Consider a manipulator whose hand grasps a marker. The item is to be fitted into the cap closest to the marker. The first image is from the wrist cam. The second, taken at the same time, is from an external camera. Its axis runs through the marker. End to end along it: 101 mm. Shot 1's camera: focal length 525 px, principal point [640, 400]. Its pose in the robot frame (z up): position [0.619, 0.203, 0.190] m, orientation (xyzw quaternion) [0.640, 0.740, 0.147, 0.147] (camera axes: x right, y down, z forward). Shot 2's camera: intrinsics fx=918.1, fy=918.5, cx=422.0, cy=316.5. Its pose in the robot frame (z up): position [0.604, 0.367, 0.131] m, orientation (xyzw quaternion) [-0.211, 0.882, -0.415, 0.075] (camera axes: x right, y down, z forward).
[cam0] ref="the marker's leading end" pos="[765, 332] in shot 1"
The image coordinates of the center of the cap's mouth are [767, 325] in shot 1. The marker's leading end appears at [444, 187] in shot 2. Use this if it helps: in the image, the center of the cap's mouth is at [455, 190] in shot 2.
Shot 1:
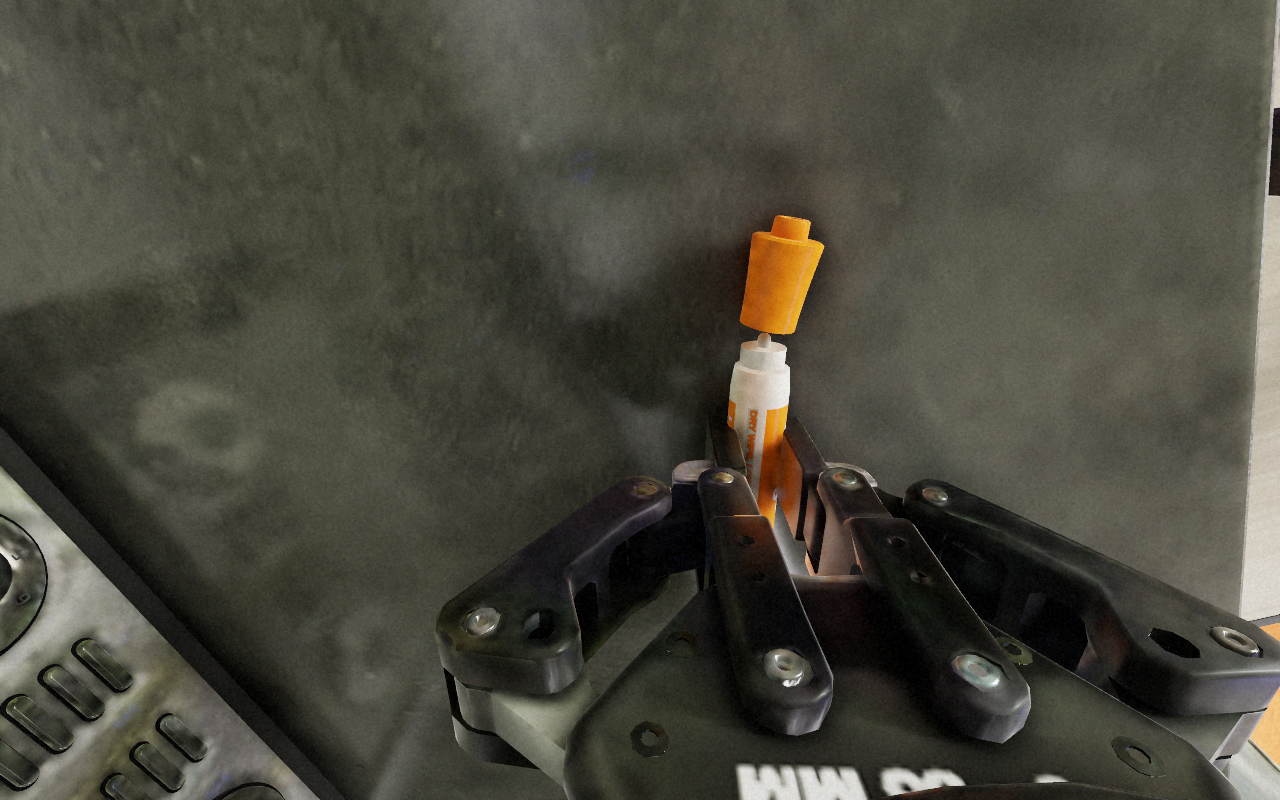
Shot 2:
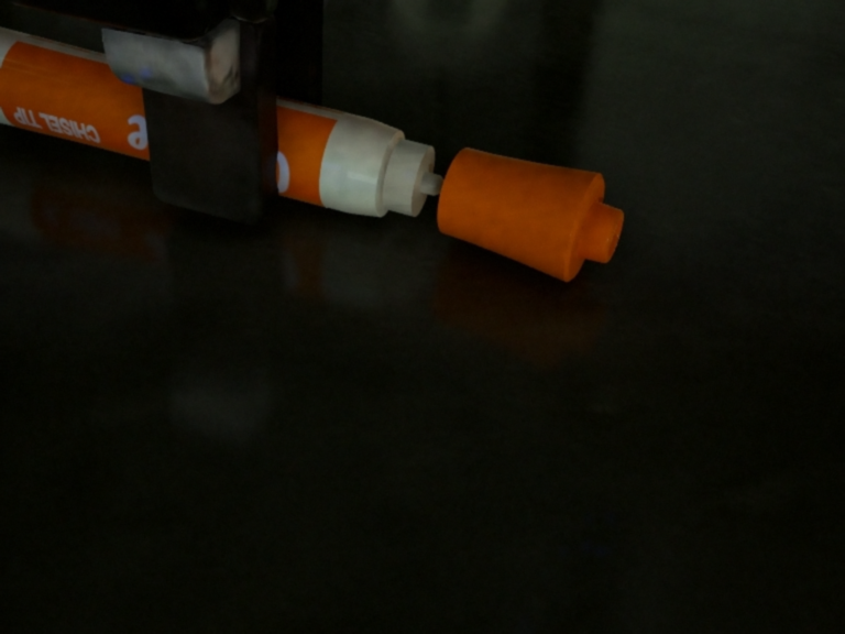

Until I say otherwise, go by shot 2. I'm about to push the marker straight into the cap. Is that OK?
Not yet. Swing the marker's rear end 8° to the far side, pivoting on its leading end. Then guide it straight in.
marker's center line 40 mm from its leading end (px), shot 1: [752, 458]
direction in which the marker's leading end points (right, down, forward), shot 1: [0.01, -0.93, -0.37]
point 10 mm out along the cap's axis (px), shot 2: [404, 176]
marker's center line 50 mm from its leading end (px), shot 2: [187, 122]
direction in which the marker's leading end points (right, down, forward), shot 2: [0.95, 0.27, -0.19]
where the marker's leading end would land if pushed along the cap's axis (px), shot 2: [456, 190]
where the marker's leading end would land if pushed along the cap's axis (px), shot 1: [766, 325]
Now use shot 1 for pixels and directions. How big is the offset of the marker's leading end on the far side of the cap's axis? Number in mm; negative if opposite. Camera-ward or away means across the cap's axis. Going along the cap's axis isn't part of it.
0.0
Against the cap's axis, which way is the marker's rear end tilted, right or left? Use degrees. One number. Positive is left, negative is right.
-8
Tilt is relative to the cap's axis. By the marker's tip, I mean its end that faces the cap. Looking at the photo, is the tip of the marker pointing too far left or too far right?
It's pointing too far left.
